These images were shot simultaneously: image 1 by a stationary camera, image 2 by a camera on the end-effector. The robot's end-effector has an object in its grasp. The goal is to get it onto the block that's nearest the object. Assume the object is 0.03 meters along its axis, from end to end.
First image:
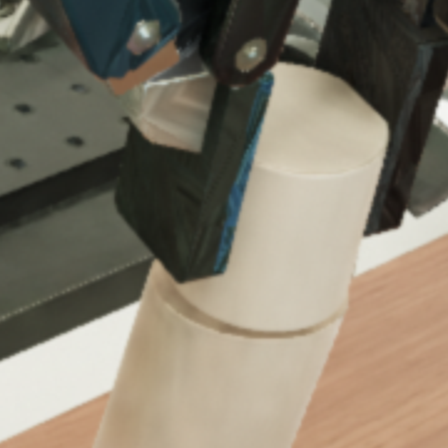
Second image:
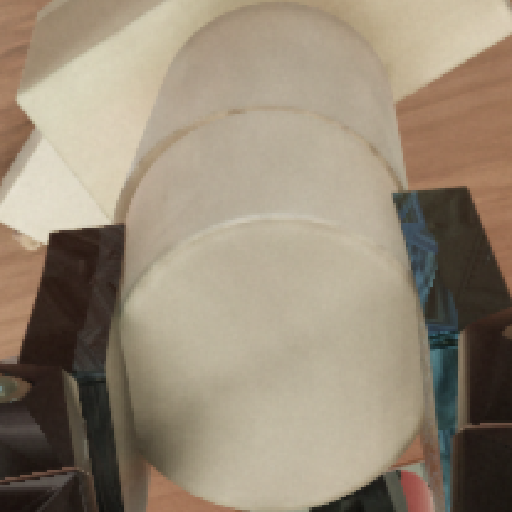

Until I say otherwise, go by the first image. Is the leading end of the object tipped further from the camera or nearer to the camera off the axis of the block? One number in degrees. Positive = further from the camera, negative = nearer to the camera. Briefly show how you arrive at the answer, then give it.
If it were straight, the object would be seen about 58° from end-on
It's seen about 53° from end-on
Its tail end leans 58 - 53 = 5° nearer to the camera, so its leading end points further from the camera
Final answer: 5
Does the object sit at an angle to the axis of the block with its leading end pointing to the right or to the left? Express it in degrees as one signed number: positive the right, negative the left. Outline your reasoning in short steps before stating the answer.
Leading end at (256, 273)
30 mm back along its center line: (294, 115)
If it were straight, that would be at (285, 103)
The difference has a component of 11.1 px to the right
At about 6.81 px/mm, that's 11.1 / 6.81 = 1.6 mm
Its tail end leans asin(1.6 / 30) = 3° that way, so its leading end points to the left
Final answer: -3
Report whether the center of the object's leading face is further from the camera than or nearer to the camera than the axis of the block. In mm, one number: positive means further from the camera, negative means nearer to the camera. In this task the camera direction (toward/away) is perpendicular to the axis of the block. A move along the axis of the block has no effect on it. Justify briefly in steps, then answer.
The first image: leading end at (256, 273), block at (249, 281)
The second image: leading end at (265, 243), block at (262, 247)
Let g be the gap along the axis, d the offset away from the first image's camera, and s the offset to the right in the first image
s ≈ 0.8 mm
In the first image it looks 1.3 mm out along the axis: 0.84 g + 0.54 d = 1.3
In the second image it looks 0.3 mm across the axis (right is positive): -0.58 d - 0.82 s = 0.3
Solving: g = 2.6 mm, d = -1.6 mm
Final answer: -1.6
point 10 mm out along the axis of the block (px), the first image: (258, 227)
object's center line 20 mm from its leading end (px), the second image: (271, 323)
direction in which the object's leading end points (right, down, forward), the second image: [-0.02, -0.33, 0.94]
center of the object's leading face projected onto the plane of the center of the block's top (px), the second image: (264, 231)
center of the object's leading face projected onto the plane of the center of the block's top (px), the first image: (254, 287)
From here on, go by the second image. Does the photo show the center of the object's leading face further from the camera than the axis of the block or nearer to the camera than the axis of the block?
nearer
